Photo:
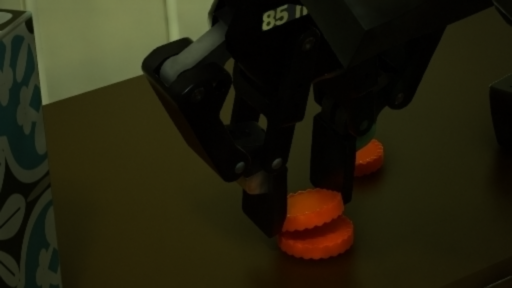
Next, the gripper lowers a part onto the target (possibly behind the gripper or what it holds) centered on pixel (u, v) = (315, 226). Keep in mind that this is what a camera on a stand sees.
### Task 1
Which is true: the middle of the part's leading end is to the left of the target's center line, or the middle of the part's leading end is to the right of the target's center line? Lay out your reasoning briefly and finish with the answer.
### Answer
Leading end at (307, 217), target at (315, 226)
Gap along the axis ≈ 5.2 mm
Pushed straight on, it lands at (307, 227)
Its miss has a component of 7.6 px left
Scale that way ≈ 2.39 px/mm
Offset = 7.6 / 2.39 = 3.2 mm
Final answer: Left
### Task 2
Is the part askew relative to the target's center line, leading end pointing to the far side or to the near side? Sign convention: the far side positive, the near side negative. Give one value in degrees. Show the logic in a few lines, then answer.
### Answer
If it were straight, the part would be seen about 61° from end-on
It's seen about 71° from end-on
Its back end leans 71 - 61 = 10° to the far side, so its leading end points to the near side
Final answer: -10
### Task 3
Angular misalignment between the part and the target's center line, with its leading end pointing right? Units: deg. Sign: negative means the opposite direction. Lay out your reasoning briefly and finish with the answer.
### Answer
Leading end at (307, 217)
10 mm back along its center line: (301, 194)
If it were straight, that would be at (306, 195)
The difference has a component of 4.7 px left
At about 2.41 px/mm, that's 4.7 / 2.41 = 2.0 mm
Its back end leans asin(2.0 / 10) = 12° that way, so its leading end points right
Final answer: 12
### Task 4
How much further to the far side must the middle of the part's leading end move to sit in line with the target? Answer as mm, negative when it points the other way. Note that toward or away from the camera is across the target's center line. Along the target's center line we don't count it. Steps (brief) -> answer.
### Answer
Leading end at (307, 217), target at (315, 226)
Gap along the axis ≈ 5.2 mm
Pushed straight on, it lands at (307, 227)
Its miss has a component of 0.9 px to the near side
Scale that way ≈ 1.16 px/mm
Offset = 0.9 / 1.16 = 0.8 mm
Final answer: 0.8
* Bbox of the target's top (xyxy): [277, 208, 352, 245]
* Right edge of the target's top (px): (353, 225)
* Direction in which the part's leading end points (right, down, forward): [0.24, 0.93, 0.27]
